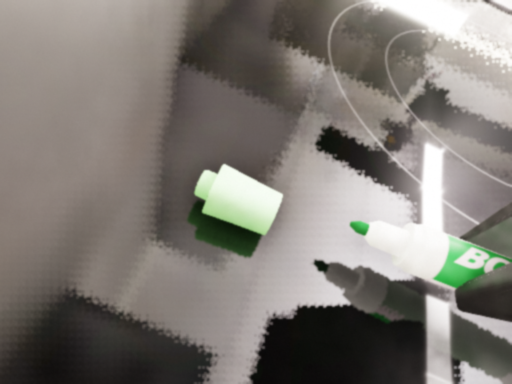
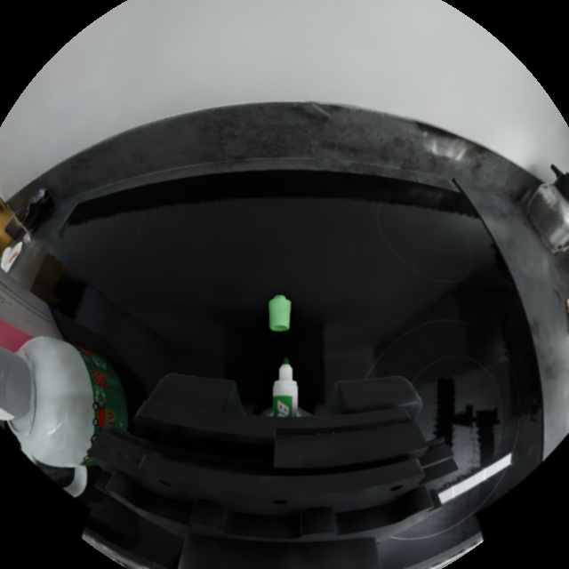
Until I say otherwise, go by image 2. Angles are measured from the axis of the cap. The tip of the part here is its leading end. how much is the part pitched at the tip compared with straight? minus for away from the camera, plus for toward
-5°

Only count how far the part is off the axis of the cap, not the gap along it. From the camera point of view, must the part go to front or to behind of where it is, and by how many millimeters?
To behind, 6 mm

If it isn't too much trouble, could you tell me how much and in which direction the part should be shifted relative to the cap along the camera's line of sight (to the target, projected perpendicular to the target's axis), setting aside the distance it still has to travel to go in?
6 mm away from the camera

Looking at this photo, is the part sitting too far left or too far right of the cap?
It's sitting too far right.
